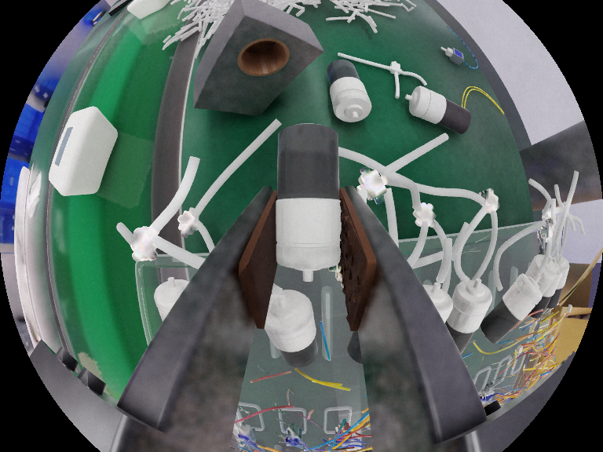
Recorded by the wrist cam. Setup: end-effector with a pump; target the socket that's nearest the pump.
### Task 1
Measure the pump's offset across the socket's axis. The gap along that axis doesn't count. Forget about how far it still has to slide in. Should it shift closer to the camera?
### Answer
No

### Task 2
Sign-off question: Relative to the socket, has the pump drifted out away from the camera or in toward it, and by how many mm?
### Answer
In toward the camera, 5.6 mm

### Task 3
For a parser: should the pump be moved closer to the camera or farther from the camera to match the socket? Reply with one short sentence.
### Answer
It should be moved farther from the camera.

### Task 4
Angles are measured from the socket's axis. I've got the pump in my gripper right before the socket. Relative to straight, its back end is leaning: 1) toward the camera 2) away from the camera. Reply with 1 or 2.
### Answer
2

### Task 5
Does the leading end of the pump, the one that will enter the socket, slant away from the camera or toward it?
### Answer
toward

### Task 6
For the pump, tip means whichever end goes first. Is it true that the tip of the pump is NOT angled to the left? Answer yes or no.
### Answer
yes

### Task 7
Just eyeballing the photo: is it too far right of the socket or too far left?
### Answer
It's too far right.
